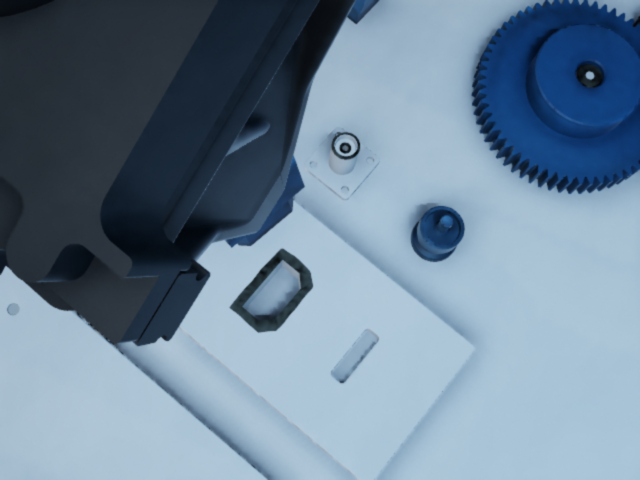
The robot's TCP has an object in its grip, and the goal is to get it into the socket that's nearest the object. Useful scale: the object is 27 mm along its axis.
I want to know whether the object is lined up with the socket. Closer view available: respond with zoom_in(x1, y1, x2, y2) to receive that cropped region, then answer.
zoom_in(160, 120, 370, 330)
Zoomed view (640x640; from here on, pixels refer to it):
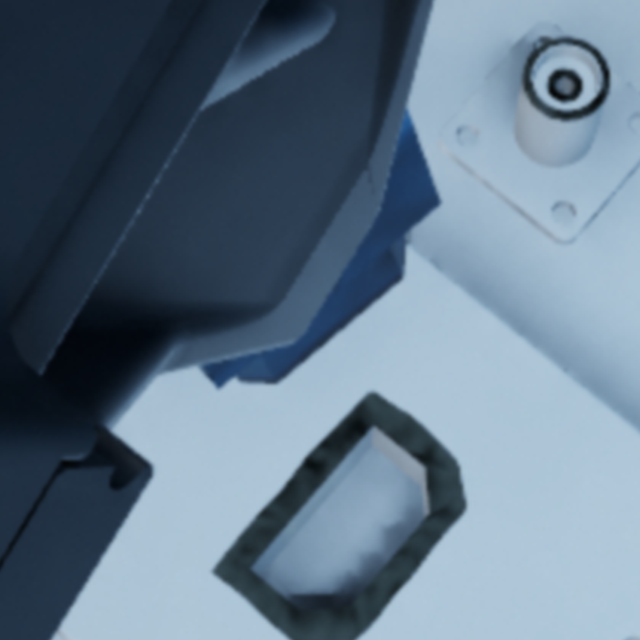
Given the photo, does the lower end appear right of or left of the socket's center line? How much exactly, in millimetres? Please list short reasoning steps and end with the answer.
Lower end at x=308, y=296, socket at x=350, y=526
Gap along the axis ≈ 48.5 mm
Pushed straight in, it lands at x=315, y=433
Its miss has a component of 37.0 px left
Scale that way ≈ 10.63 px/mm
Offset = 37.0 / 10.63 = 3.5 mm
Answer: Left, 3.5 mm
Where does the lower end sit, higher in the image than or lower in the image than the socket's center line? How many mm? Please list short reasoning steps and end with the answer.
Lower end at x=308, y=296, socket at x=350, y=526
Gap along the axis ≈ 48.5 mm
Pushed straight in, it lands at x=315, y=433
Its miss has a component of 92.7 px up in the image
Scale that way ≈ 10.41 px/mm
Offset = 92.7 / 10.41 = 8.9 mm
Answer: Higher, 8.9 mm
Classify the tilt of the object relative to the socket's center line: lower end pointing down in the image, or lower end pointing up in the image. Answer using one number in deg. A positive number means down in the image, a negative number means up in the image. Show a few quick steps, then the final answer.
Lower end at x=308, y=296
10 mm back along its center line: x=282, y=244
If it were straight, that would be at x=307, y=259
The difference has a component of 14.8 px up in the image
At about 13.13 px/mm, that's 14.8 / 13.13 = 1.1 mm
Its top leans asin(1.1 / 10) = 6° that way, so its lower end points down in the image
Answer: 6
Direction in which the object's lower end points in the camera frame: [0.13, 0.35, 0.93]
